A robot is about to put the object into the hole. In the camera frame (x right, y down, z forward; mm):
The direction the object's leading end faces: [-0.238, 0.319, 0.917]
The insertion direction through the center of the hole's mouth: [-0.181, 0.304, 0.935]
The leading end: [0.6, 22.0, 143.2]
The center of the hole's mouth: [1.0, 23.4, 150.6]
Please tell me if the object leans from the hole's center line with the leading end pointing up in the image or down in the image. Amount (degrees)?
down, 1.1 degrees
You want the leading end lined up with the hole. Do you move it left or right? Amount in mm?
right, 2 mm
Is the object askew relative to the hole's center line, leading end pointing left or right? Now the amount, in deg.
left, 3.4 degrees
